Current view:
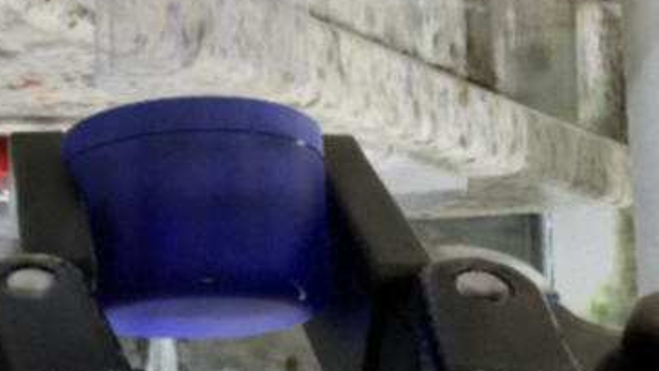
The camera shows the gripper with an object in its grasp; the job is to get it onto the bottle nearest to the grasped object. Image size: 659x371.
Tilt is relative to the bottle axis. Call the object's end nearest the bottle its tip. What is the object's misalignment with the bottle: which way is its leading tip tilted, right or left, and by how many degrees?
Left, 3 degrees
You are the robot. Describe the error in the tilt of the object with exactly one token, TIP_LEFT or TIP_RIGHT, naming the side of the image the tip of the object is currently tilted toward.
TIP_LEFT
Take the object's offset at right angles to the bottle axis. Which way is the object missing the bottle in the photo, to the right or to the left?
It's missing it to the left.
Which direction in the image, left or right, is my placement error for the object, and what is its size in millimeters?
Left, 1 mm
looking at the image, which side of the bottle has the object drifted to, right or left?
left
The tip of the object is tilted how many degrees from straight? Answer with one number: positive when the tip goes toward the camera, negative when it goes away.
-9°
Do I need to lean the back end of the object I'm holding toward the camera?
No.
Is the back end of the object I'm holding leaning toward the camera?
Yes.
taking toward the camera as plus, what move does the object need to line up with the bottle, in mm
+5 mm
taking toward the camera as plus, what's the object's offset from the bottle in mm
-5 mm
